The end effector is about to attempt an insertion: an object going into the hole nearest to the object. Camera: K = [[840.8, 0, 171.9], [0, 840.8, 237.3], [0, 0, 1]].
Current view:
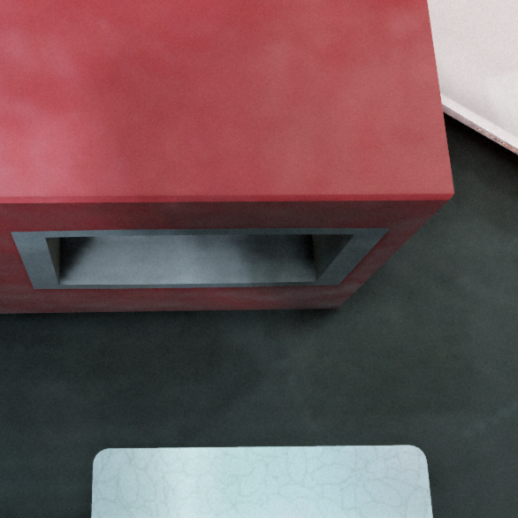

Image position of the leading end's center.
(254, 455)

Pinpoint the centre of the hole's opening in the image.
(194, 261)

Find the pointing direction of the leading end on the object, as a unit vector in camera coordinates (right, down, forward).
[0.00, -0.94, 0.35]

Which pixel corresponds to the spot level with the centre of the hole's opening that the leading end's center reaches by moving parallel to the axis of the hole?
(242, 252)

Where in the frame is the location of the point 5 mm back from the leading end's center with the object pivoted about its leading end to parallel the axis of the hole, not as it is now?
(256, 497)

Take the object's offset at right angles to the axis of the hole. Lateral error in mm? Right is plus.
7 mm

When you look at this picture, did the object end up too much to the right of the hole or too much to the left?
right

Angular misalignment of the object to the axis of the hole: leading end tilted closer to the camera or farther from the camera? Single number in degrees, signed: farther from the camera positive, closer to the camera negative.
2

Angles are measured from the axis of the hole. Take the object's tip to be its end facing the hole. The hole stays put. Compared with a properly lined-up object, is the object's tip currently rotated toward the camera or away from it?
The tip is rotated 2° away from the camera.

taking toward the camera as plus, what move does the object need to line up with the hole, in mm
-4 mm

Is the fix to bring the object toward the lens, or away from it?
Away from the lens, 4 mm.

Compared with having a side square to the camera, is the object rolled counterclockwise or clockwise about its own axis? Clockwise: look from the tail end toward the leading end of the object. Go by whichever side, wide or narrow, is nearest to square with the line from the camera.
clockwise

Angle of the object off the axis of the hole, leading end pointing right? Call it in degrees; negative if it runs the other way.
1

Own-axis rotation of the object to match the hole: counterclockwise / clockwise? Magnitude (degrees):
clockwise, 6°
